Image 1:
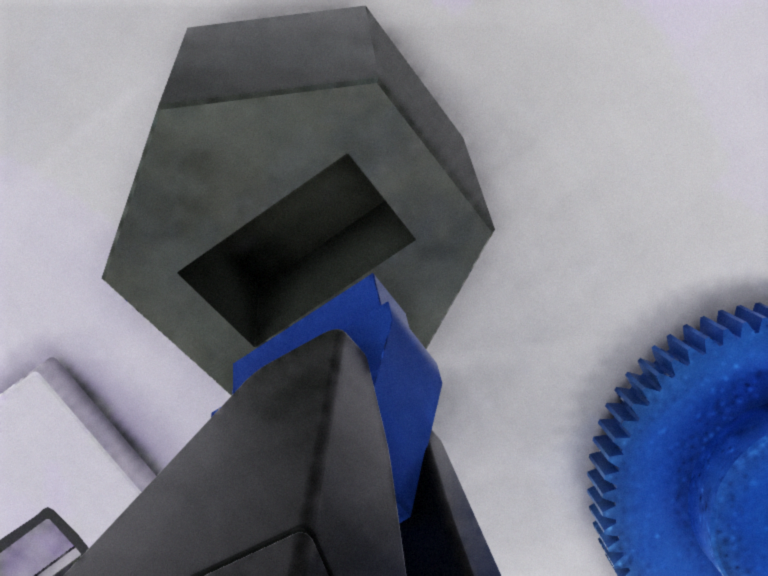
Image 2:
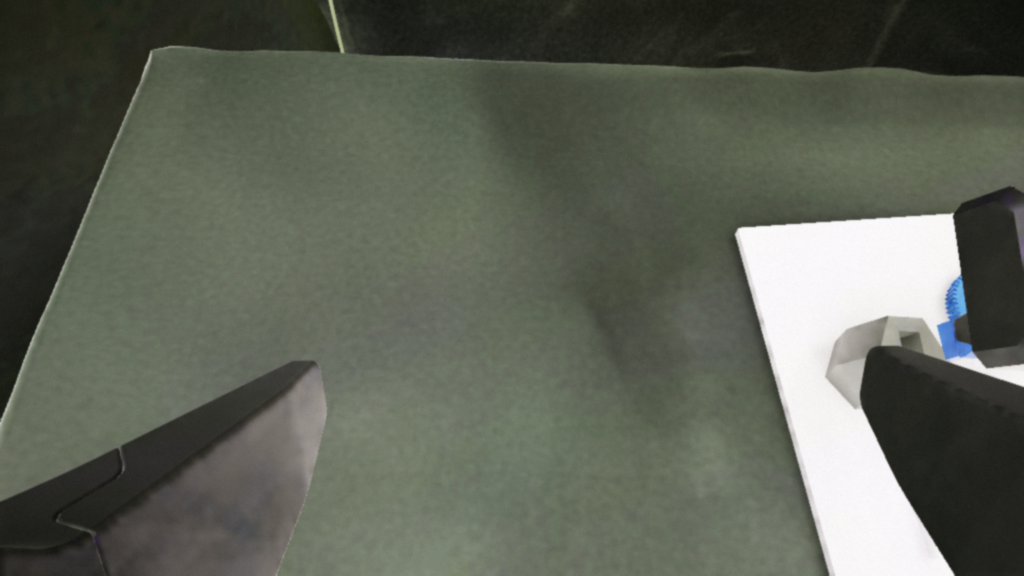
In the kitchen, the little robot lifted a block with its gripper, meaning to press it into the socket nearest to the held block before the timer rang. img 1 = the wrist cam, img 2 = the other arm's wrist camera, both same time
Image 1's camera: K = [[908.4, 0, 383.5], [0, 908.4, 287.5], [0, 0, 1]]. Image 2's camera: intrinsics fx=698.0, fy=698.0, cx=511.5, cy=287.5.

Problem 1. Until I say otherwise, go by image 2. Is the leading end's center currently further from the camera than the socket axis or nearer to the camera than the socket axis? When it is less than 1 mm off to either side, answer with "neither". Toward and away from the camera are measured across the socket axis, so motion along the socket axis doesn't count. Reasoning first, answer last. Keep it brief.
Image 2: leading end at [945, 342], socket at [914, 355]
Image 1: leading end at [319, 339], socket at [298, 256]
Let g be the gap along the axis, d the offset away from image 2's camera, and s the offset downward in image 2
s ≈ -2.4 mm
In image 2 it looks 15.6 mm out along the axis: 0.77 g + 0.64 d = 15.6
In image 1 it looks 2.5 mm across the axis (right is positive): 0.79 d - 0.62 s = 2.5
Solving: g = 19.2 mm, d = 1.3 mm
Final answer: Further
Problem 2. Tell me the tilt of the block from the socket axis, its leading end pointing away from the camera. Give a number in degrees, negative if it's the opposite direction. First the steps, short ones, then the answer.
If it were straight, the block would be seen about 53° from end-on
It's seen about 54° from end-on
Its rear end leans 54 - 53 = 1° further from the camera, so its leading end points nearer to the camera
Final answer: -1
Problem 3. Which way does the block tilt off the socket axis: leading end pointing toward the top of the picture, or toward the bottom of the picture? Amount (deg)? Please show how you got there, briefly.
Leading end at [945, 342]
10 mm back along its center line: [963, 337]
If it were straight, that would be at [963, 338]
The difference has a component of 1.2 px toward the top of the picture
At about 2.07 px/mm, that's 1.2 / 2.07 = 0.6 mm
Its rear end leans asin(0.6 / 10) = 3° that way, so its leading end points toward the bottom of the picture
Final answer: Down, 3°
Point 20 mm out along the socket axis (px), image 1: [296, 351]
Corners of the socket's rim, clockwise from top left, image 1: [176, 272], [347, 152], [419, 239], [254, 347]
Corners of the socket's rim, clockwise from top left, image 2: [898, 330], [919, 331], [930, 381], [908, 380]
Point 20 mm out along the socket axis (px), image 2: [947, 347]
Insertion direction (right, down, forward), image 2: [-0.33, 0.30, 0.90]
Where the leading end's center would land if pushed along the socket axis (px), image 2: [914, 350]
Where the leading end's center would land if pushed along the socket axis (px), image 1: [318, 249]
